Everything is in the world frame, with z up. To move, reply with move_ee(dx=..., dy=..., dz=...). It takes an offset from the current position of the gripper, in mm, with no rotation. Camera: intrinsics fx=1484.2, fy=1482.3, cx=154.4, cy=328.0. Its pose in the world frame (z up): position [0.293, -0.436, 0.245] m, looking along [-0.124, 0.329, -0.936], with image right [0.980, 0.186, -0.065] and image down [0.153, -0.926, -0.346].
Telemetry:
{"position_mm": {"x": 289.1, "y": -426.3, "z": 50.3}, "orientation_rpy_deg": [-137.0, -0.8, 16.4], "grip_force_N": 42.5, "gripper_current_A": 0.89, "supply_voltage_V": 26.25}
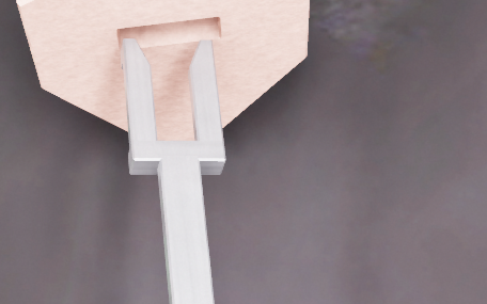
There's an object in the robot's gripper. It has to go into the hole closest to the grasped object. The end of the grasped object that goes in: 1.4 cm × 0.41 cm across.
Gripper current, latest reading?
0.89 A
